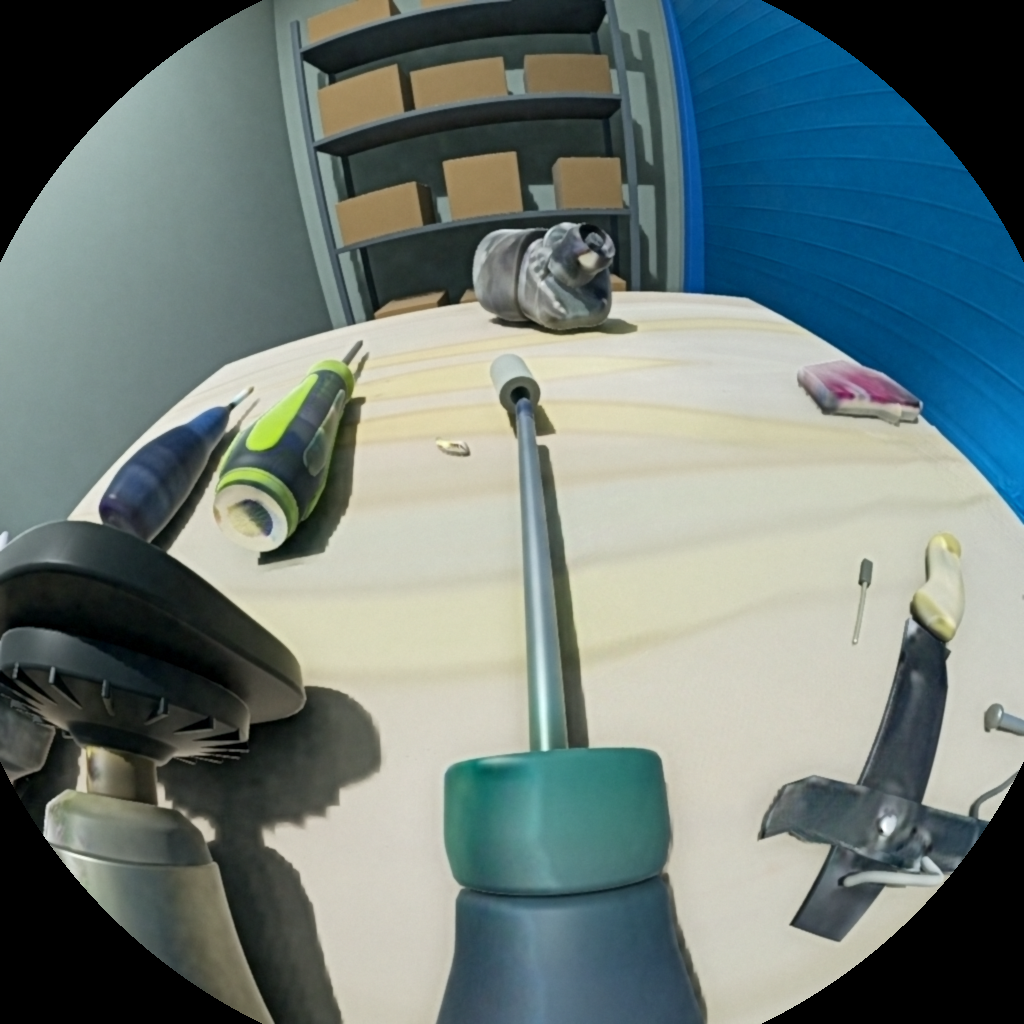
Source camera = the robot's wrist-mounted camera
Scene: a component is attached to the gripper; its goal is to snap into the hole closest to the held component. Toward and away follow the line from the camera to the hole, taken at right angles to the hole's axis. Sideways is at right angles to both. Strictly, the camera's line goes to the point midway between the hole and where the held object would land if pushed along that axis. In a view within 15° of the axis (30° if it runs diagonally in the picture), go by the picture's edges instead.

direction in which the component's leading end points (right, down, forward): [-0.01, -0.67, 0.74]
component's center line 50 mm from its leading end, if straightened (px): [565, 490]
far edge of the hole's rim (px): [524, 403]
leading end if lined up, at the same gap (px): [523, 402]
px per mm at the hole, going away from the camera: 2.5
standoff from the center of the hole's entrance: 6 mm
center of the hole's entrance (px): [520, 395]
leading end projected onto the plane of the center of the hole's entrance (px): [520, 395]
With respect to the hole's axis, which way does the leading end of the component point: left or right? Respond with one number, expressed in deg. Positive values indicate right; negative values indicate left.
9
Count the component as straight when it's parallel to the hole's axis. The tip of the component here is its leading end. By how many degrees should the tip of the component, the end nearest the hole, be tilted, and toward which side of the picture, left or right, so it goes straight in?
9° to the left
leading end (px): [523, 402]
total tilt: 9 degrees
